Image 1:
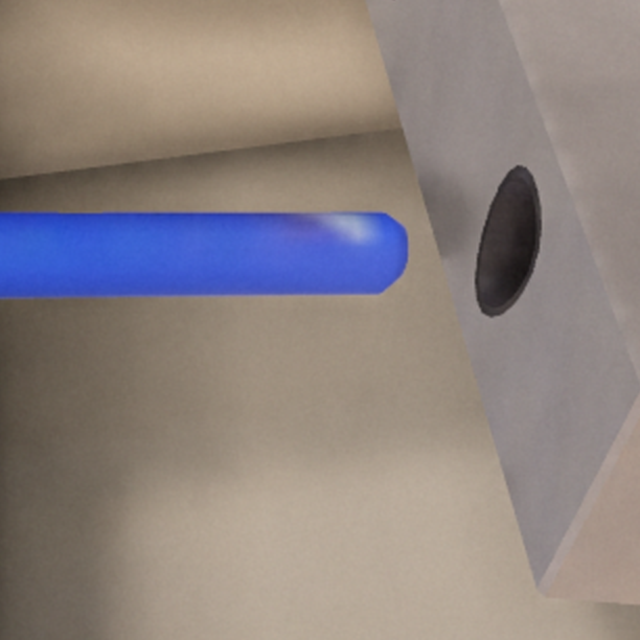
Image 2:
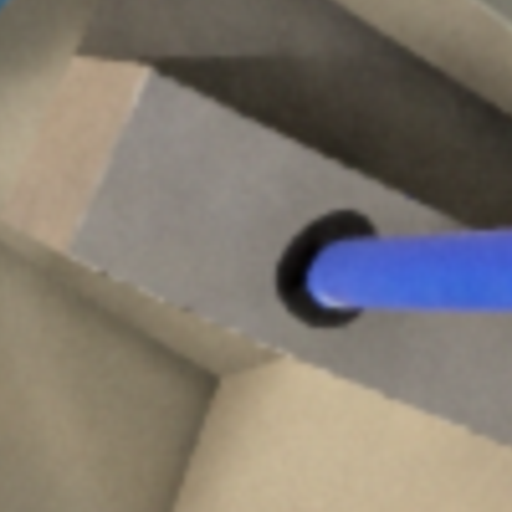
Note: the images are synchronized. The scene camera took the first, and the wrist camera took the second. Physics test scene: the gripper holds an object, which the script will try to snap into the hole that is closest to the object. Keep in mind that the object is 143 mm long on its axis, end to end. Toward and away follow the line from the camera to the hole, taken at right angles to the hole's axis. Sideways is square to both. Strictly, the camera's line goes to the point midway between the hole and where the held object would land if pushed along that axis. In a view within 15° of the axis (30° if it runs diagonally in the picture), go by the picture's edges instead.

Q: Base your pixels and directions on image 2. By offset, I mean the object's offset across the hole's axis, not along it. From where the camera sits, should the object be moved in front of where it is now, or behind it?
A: behind
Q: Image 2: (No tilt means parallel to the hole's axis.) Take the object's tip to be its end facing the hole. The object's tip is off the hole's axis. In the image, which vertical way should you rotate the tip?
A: Up
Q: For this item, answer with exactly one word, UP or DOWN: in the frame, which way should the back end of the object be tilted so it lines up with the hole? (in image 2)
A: DOWN
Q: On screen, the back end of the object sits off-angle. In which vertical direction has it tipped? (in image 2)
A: Up
